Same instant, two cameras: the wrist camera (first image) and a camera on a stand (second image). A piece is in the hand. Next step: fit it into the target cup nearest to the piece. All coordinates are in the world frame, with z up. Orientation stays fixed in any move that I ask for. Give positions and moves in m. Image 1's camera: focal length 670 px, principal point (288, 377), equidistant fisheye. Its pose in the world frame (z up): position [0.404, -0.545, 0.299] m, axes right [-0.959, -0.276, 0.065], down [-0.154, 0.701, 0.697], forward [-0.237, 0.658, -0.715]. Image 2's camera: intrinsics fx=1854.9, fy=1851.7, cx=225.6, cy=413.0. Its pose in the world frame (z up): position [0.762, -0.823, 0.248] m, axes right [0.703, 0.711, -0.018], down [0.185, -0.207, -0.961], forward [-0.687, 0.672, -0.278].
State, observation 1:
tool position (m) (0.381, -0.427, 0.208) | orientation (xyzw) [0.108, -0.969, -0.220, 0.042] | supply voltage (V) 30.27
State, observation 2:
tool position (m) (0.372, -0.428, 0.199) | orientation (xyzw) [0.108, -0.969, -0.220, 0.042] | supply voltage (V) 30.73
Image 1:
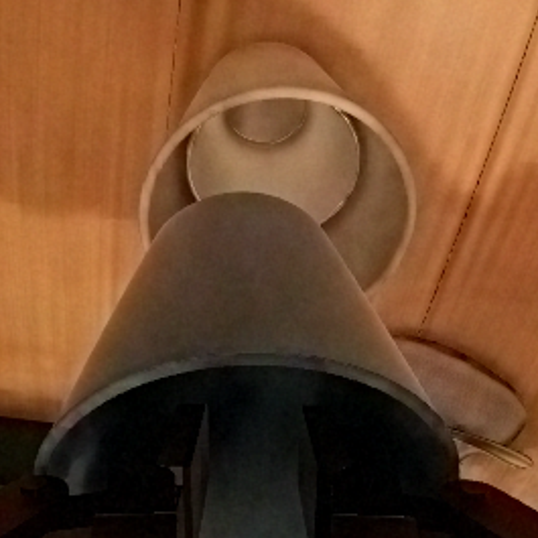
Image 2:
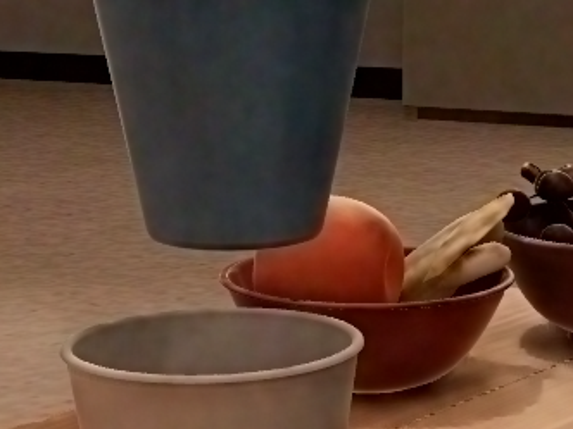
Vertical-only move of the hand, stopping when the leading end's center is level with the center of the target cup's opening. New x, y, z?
(0.372, -0.428, 0.165)
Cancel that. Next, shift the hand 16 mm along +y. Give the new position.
(0.372, -0.412, 0.199)
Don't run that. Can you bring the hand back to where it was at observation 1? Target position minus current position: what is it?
(0.009, 0.001, 0.009)
